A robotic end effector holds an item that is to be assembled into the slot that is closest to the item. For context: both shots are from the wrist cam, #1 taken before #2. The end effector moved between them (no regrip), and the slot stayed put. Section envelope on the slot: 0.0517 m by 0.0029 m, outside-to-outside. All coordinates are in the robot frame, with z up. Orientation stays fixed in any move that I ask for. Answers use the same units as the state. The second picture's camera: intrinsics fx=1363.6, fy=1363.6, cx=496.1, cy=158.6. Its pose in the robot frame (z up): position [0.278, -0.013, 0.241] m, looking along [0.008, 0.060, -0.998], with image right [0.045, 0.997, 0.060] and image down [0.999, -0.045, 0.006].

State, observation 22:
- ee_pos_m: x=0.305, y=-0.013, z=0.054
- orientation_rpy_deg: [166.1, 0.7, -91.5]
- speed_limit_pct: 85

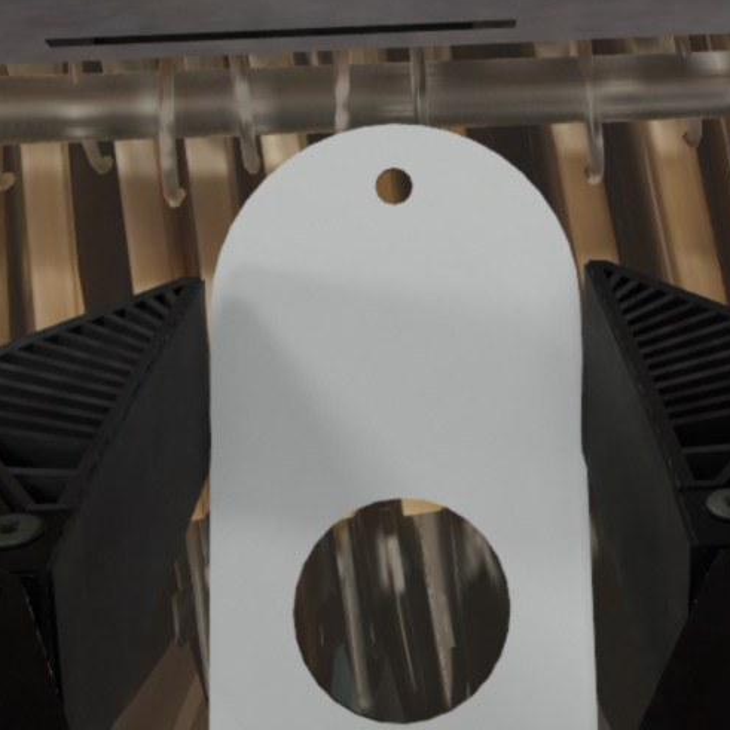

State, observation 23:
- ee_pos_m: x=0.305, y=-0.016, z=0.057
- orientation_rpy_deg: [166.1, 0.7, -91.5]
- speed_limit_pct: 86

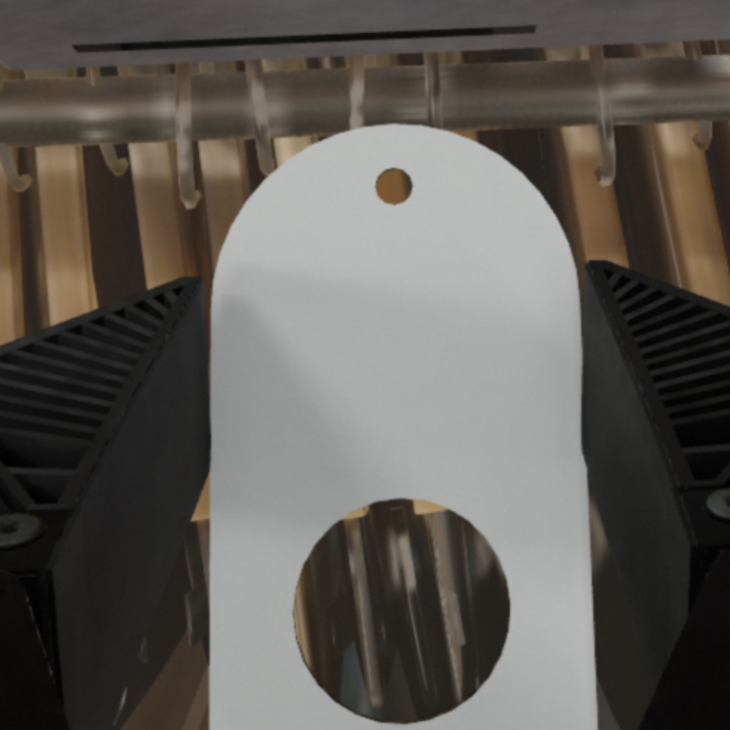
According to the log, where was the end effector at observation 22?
x=0.305, y=-0.013, z=0.054

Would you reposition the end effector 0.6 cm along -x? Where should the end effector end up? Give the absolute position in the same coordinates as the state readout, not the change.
x=0.299, y=-0.016, z=0.057
